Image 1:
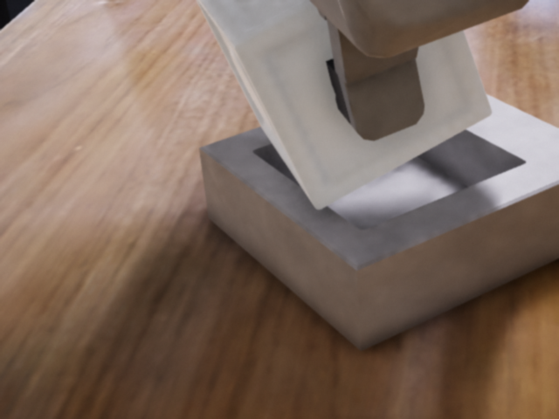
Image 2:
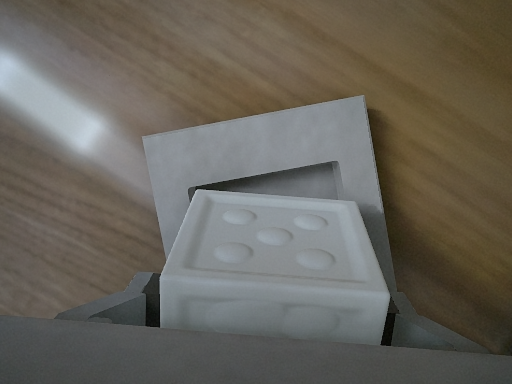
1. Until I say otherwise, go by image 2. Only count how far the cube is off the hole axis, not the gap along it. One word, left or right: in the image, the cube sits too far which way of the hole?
left
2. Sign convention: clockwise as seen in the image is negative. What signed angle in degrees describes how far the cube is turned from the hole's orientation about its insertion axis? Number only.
-15
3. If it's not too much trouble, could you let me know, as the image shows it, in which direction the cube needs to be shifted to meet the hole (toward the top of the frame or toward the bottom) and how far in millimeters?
Toward the top of the frame, 3.2 mm
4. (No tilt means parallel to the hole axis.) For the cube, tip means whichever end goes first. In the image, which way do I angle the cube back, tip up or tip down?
Tip down
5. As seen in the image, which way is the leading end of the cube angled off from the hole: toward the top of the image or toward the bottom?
top
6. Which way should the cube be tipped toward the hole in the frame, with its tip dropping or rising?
dropping
